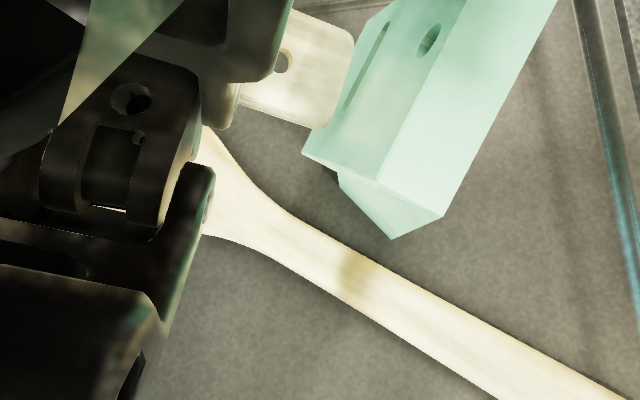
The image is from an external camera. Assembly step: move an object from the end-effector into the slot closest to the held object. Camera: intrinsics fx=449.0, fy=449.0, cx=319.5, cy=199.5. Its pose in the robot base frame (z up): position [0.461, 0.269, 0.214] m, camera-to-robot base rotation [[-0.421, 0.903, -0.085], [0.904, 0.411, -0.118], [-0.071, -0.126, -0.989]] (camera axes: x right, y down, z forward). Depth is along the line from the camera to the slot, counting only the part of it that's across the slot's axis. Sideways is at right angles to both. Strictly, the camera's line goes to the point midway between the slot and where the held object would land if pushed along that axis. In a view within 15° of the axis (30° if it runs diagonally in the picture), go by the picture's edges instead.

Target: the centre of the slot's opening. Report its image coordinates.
(365, 67)
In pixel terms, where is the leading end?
(341, 84)
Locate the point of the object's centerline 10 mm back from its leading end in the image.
(306, 71)
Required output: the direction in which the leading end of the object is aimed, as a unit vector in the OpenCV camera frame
[0.91, 0.26, 0.32]
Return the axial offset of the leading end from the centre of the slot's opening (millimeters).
3.9
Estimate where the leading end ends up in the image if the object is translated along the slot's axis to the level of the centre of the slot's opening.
(353, 91)
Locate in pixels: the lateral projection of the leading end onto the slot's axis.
(352, 60)
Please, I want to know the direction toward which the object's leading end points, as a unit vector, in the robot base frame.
[-0.18, 0.89, -0.42]
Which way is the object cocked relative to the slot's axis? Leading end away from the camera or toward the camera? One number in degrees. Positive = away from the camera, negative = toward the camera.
7.2
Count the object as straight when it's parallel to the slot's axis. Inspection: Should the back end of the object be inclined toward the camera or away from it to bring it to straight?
The back end should be inclined 7.2° away from the camera.
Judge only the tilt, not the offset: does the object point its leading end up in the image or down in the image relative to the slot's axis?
up
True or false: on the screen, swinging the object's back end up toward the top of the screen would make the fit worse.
False
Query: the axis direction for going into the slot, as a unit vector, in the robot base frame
[0.00, 0.93, -0.37]
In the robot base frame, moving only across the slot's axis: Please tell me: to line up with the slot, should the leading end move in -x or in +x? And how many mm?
7.4 mm -x
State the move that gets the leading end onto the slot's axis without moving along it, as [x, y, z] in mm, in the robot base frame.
[-7.4, 0.1, 0.4]
